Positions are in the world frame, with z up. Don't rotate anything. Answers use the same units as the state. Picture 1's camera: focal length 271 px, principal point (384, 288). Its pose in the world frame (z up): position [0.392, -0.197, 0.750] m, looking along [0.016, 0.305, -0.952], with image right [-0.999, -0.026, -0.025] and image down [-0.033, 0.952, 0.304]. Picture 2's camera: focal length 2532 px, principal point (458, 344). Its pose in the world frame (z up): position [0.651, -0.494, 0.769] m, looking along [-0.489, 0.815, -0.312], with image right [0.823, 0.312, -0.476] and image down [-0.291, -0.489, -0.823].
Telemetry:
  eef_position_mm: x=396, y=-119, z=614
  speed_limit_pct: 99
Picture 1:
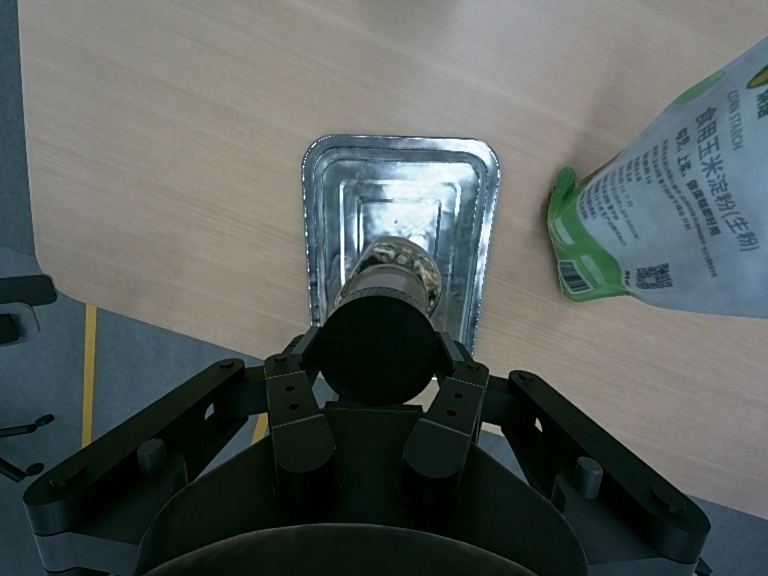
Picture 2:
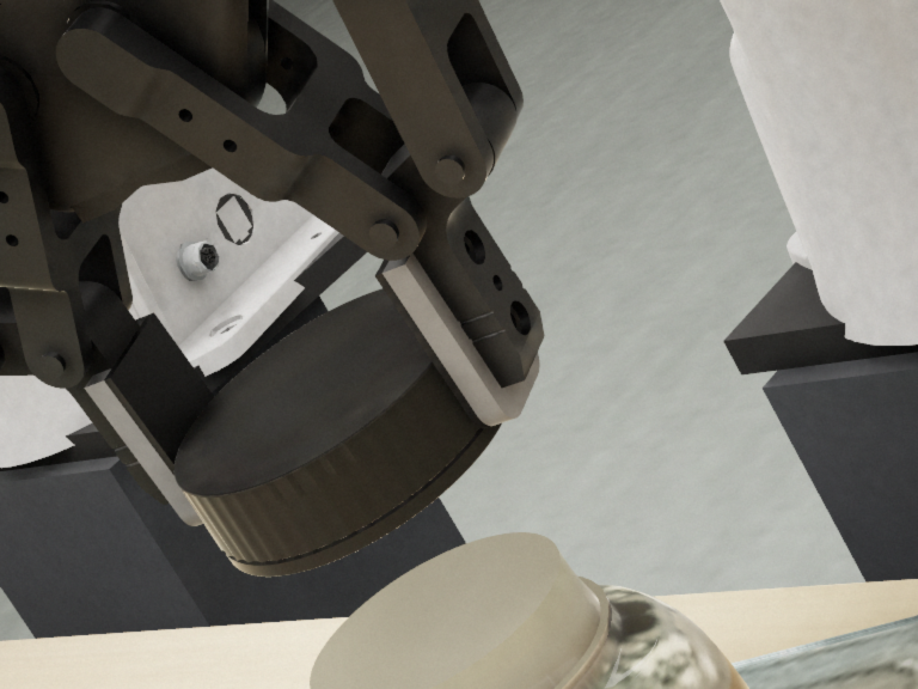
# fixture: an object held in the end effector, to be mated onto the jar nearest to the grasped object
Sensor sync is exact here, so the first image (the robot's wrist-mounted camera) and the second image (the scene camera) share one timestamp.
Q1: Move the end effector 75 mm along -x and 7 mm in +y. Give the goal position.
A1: x=321, y=-112, z=614

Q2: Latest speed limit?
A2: 99%
